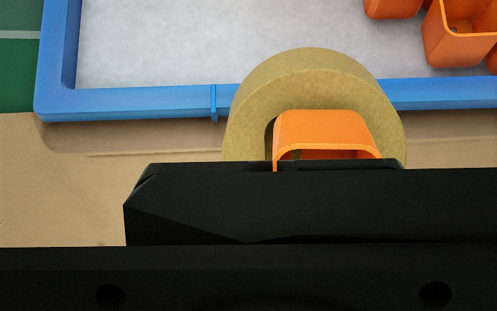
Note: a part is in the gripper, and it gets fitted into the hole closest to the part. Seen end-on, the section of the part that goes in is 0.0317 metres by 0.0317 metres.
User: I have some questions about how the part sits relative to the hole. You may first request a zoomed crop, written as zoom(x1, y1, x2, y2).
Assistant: zoom(230, 40, 420, 230)
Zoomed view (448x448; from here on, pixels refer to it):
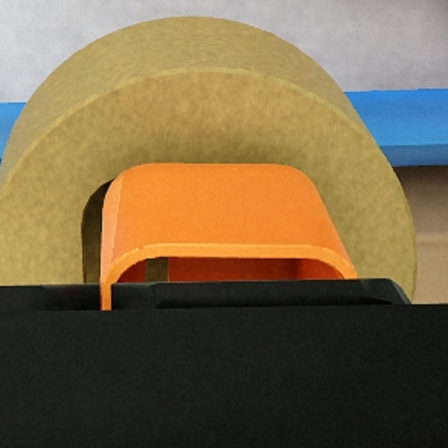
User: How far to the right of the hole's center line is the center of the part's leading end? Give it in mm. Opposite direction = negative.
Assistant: 2.1
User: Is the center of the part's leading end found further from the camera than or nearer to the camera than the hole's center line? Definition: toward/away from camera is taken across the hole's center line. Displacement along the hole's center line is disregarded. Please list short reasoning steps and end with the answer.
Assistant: Leading end at [208, 261], hole at [197, 281]
Gap along the axis ≈ 4.1 mm
Pushed straight in, it lands at [206, 250]
Its miss has a component of 28.8 px nearer to the camera
Scale that way ≈ 6.04 px/mm
Offset = 28.8 / 6.04 = 4.8 mm
=> Nearer
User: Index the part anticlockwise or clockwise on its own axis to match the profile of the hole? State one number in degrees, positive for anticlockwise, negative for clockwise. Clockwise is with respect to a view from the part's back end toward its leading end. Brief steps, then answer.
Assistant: Across its leading end, its midline runs from [103, 260] to [313, 262]
Matched to the hole, that would run from [103, 263] to [313, 258]
So it's rolled about 2° clockwise
=> 2
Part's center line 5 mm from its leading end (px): [210, 273]
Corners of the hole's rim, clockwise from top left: [79, 176], [316, 168], [309, 380], [87, 385]
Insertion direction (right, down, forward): [0.04, -0.39, 0.92]
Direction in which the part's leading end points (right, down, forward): [0.05, -0.38, 0.93]
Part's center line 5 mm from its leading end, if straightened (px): [210, 274]
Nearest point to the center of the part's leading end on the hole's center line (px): [199, 292]
